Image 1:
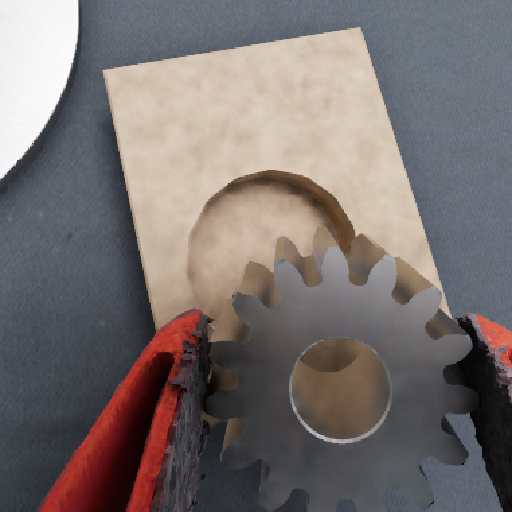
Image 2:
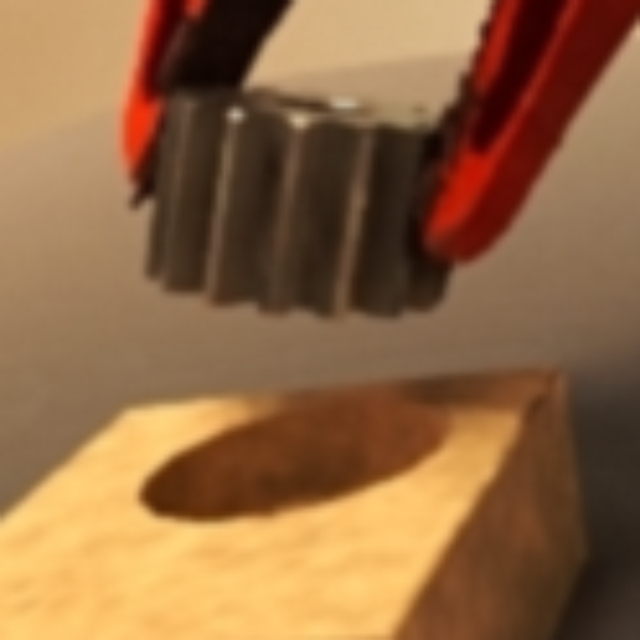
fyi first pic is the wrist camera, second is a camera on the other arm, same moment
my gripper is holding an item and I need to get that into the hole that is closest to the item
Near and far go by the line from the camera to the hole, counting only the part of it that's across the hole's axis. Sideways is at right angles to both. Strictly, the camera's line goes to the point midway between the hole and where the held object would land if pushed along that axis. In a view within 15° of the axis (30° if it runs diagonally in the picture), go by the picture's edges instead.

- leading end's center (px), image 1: (326, 333)
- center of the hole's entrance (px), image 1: (276, 258)
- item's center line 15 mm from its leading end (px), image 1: (334, 362)
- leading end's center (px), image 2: (294, 283)
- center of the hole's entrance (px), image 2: (294, 456)
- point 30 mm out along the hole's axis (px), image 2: (255, 242)
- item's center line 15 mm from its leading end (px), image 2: (310, 178)
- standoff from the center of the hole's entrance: 20.2 mm
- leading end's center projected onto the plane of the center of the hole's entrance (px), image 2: (318, 418)
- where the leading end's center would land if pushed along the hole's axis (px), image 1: (299, 320)
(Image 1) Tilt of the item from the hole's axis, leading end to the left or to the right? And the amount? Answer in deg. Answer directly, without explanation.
14° right
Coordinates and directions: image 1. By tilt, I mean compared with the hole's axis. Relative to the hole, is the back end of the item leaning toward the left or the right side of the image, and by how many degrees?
Toward the left side, 14 degrees
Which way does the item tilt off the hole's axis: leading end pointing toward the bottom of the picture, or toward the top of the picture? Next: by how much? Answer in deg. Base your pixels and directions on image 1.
10° up
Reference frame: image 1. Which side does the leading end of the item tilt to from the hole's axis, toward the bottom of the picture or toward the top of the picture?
up
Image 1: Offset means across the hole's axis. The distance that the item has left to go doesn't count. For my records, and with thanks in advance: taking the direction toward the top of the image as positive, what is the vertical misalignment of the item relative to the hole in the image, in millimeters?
-14.4 mm
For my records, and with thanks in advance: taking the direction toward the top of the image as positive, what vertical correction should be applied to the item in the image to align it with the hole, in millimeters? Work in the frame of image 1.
+14.4 mm
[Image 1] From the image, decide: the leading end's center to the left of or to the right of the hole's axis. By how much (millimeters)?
5.8 mm right
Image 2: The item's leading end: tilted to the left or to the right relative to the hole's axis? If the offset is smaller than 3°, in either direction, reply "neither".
left
